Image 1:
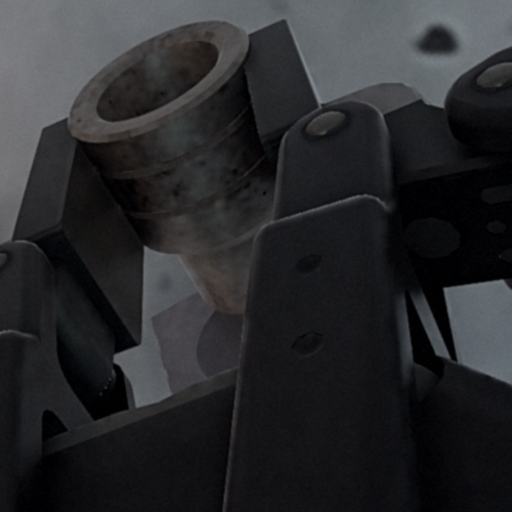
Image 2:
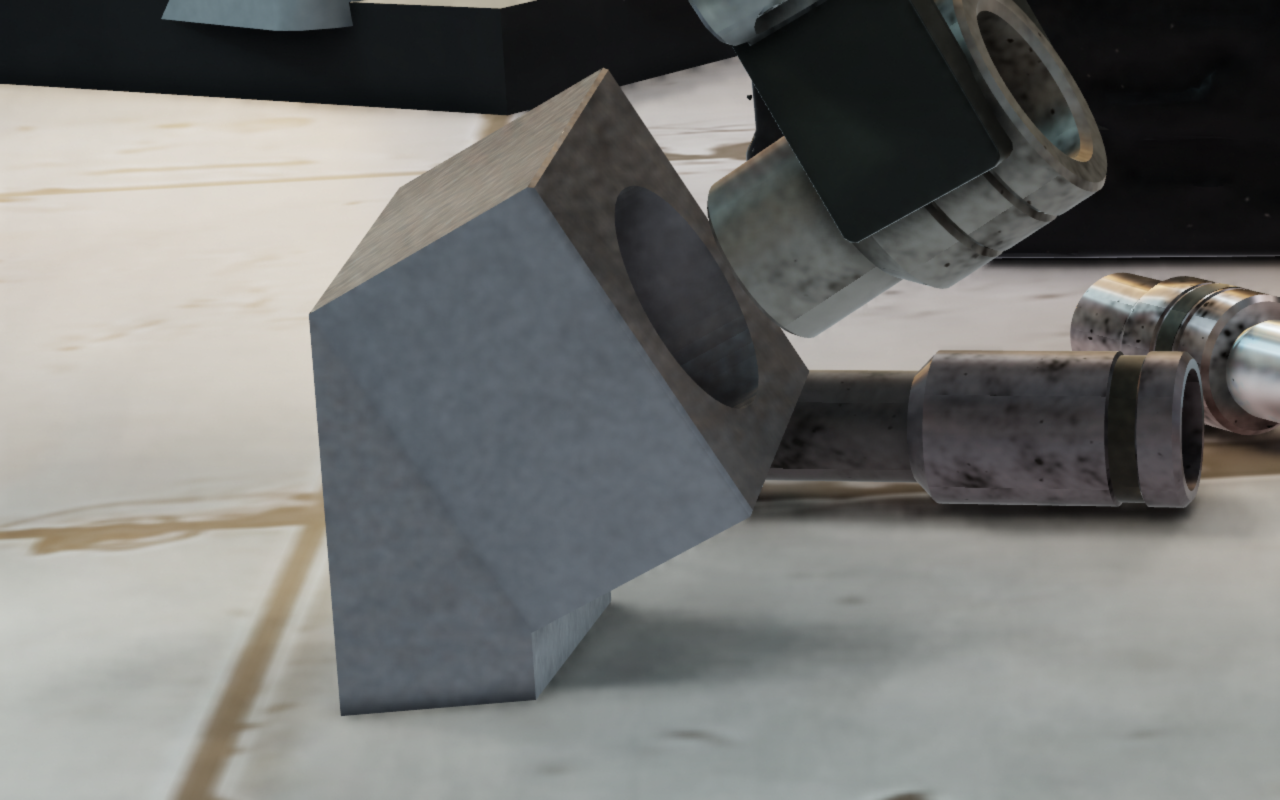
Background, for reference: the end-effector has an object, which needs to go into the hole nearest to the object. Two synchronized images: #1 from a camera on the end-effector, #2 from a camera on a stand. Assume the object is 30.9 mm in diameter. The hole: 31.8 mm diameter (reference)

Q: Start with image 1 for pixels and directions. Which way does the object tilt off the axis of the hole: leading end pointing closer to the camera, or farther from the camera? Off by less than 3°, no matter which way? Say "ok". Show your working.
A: Leading end at (259, 269)
30 mm back along its center line: (188, 138)
If it were straight, that would be at (184, 133)
The difference has a component of 5.6 px closer to the camera
At about 2.38 px/mm, that's 5.6 / 2.38 = 2.4 mm
Its back end leans asin(2.4 / 30) = 5° that way, so its leading end points farther from the camera
Answer: Farther

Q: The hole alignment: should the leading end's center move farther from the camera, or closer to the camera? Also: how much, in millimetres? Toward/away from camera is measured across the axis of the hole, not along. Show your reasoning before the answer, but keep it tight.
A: Image 1: leading end at (259, 269), hole at (272, 323)
Image 2: leading end at (761, 262), hole at (687, 296)
Let g be the gap along the axis, d the offset away from image 1's camera, and s the offset to the right in image 1
s ≈ 2.8 mm
In image 1 it looks 9.6 mm out along the axis: 0.81 g + 0.59 d - 0.01 s = 9.6
In image 2 it looks 0.8 mm across the axis (down is positive): 0.97 d + 0.25 s = 0.8
Solving: g = 11.8 mm, d = 0.1 mm
Answer: Closer, 0.1 mm
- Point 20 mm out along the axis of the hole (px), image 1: (226, 242)
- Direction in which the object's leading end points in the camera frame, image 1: [0.42, 0.73, 0.53]
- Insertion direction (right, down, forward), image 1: [0.44, 0.77, 0.46]
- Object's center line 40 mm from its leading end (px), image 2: (1018, 90)
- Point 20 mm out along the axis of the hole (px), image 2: (818, 223)
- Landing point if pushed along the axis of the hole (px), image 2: (684, 305)
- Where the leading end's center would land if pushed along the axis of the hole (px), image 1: (285, 315)

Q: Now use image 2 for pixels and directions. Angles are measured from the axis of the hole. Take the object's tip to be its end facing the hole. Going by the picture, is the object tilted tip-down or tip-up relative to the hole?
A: tip-down
